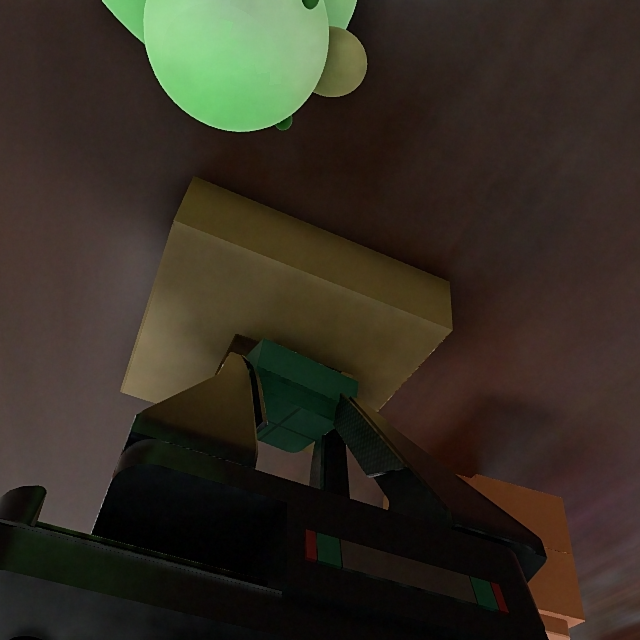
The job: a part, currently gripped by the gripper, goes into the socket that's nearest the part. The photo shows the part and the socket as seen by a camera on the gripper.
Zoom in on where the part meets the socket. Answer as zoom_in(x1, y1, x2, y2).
zoom_in(90, 220, 420, 550)
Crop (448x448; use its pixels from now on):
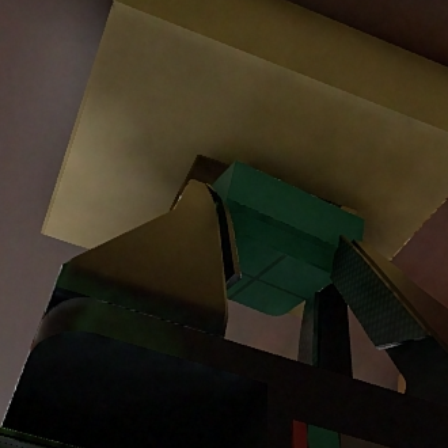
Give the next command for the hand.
Tilt the part's tail end 5 deg to the near side, pivoting on its leading end. Roll it 9 deg counterclockwise, as seen from its tail end. Move the part 3.2 mm left and 6.2 mm to the far side. Then slide it straight in.
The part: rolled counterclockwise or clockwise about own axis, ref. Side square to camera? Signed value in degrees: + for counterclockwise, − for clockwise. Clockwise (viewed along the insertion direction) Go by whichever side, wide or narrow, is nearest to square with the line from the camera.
-23
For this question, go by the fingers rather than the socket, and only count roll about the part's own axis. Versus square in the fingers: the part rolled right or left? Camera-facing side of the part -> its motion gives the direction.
Right
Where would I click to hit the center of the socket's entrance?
x=250, y=229
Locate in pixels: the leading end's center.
x=266, y=222
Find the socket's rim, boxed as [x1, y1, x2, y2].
[151, 153, 358, 291]
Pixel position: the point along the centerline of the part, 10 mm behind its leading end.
x=258, y=261
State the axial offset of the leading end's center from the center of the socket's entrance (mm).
2.0 mm
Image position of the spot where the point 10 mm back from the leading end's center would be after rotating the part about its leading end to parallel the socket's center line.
x=259, y=259
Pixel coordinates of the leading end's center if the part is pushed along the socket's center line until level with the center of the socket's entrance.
x=267, y=215
